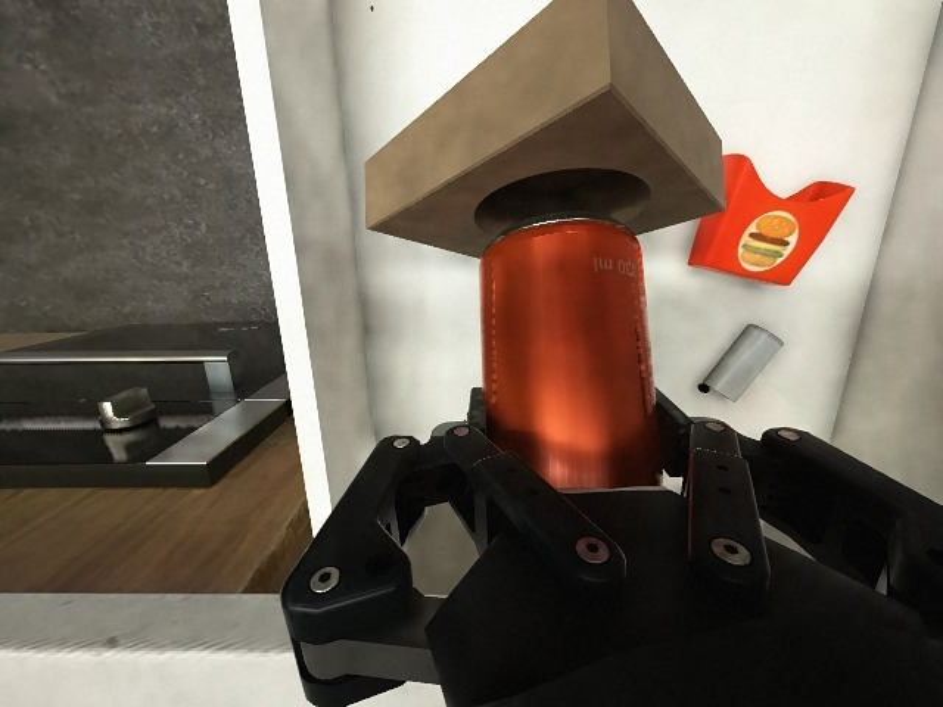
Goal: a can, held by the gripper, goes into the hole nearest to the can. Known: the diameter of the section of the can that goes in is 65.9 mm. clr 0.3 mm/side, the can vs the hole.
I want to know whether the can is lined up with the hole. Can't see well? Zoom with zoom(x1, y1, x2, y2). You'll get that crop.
zoom(310, 80, 790, 560)
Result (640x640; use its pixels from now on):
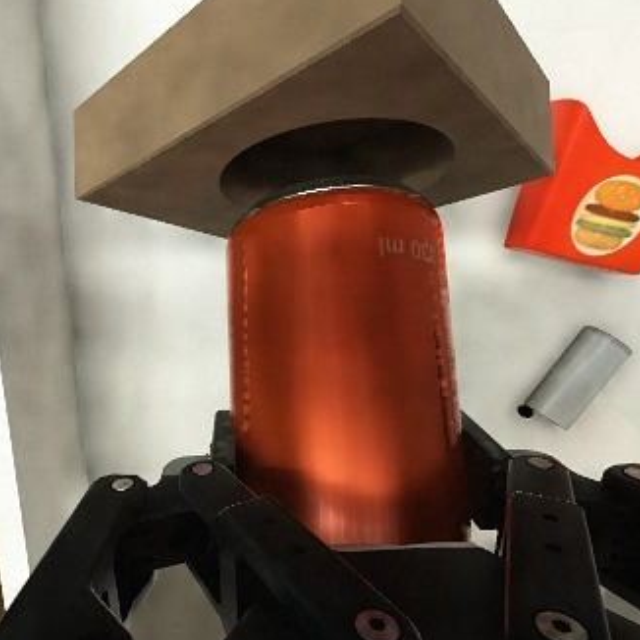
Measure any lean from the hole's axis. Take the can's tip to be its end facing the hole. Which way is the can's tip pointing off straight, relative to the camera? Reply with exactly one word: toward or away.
away
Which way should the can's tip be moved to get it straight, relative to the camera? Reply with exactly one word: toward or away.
toward
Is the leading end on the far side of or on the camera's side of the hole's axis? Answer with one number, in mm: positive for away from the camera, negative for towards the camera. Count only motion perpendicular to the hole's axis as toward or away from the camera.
12.1
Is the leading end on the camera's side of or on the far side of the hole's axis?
far side
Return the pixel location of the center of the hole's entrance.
(331, 178)
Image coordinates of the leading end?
(327, 215)
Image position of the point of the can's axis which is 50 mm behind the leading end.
(337, 370)
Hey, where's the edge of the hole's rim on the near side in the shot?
(329, 120)
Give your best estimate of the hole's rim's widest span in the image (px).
238 px
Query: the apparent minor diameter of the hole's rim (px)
93 px
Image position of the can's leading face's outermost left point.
(242, 226)
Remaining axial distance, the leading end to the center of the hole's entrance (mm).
6.9 mm
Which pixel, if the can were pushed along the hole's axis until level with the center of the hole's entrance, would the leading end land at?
(326, 194)
